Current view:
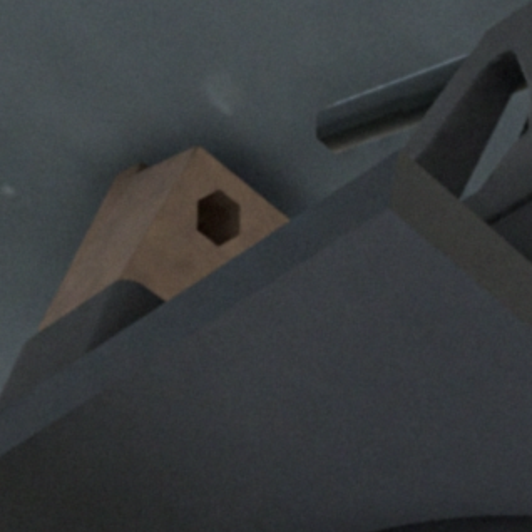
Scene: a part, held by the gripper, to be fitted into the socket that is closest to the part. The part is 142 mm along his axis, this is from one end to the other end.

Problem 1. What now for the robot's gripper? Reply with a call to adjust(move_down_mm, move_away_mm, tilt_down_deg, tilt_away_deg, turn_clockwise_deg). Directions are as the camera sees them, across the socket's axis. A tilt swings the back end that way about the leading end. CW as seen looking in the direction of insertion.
adjust(6.8, 3.4, -3, 4, 0)

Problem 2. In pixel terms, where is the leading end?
[332, 129]

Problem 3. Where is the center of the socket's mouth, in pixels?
[218, 217]

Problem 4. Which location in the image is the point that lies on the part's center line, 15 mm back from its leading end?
[386, 110]

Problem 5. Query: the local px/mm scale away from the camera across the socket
4.4

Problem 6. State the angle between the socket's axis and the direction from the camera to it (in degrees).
37.2

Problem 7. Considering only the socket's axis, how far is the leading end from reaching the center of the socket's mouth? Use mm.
42.4 mm

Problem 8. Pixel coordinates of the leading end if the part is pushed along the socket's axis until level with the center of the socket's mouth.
[192, 190]
